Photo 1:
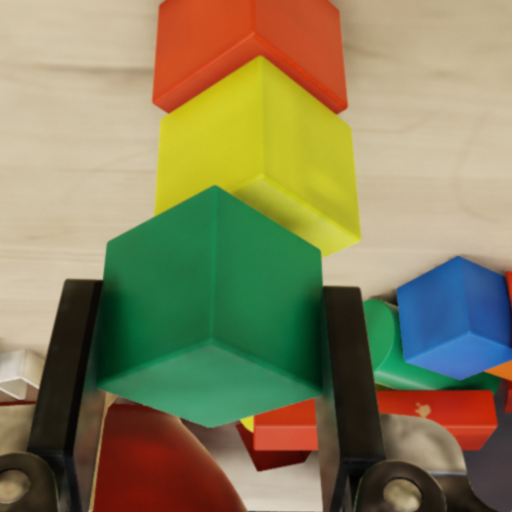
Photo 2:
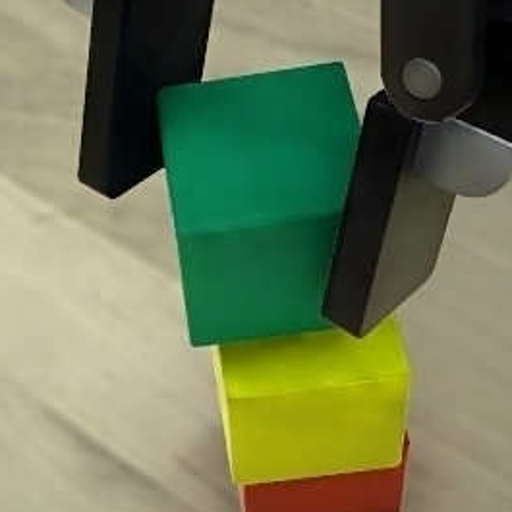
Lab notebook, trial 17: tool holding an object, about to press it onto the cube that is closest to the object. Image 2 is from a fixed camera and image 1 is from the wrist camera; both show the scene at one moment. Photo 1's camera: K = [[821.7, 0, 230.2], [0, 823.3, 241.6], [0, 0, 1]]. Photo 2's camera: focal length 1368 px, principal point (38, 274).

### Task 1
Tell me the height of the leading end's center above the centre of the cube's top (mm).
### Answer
3.0

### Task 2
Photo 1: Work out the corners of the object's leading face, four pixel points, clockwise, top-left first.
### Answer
(104, 240), (215, 181), (322, 248), (213, 294)

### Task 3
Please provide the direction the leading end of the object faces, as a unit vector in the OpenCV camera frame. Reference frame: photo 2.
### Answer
[0.16, 0.59, 0.79]

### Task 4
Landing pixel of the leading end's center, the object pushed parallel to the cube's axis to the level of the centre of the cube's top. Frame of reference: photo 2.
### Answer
(268, 274)

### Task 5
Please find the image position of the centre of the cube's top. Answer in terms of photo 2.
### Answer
(302, 308)

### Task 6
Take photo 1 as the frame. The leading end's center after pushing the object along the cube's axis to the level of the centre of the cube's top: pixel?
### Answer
(214, 231)

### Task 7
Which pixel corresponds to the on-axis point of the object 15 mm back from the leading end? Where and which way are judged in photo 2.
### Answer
(265, 205)

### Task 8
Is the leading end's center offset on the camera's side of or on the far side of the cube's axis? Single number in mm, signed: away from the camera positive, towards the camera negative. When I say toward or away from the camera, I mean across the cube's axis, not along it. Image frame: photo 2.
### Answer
7.0

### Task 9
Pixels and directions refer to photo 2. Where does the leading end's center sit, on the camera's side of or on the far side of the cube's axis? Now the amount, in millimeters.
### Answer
7.0 mm to the far side

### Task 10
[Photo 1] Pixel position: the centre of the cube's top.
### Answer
(257, 238)

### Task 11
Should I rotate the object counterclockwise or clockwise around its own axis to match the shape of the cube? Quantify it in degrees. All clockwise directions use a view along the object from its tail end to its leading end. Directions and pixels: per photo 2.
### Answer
0°

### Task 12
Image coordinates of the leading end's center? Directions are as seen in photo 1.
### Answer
(214, 244)

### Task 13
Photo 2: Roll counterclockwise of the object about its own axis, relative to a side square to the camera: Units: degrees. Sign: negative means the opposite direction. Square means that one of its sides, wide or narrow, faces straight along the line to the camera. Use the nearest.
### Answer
7

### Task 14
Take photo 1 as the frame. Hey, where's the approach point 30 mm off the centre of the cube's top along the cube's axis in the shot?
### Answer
(259, 384)

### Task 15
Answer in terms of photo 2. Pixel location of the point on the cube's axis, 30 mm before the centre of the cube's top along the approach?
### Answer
(303, 188)

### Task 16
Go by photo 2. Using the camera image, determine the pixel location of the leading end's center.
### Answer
(268, 263)

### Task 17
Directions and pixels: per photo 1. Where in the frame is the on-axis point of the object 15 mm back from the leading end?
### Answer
(212, 316)
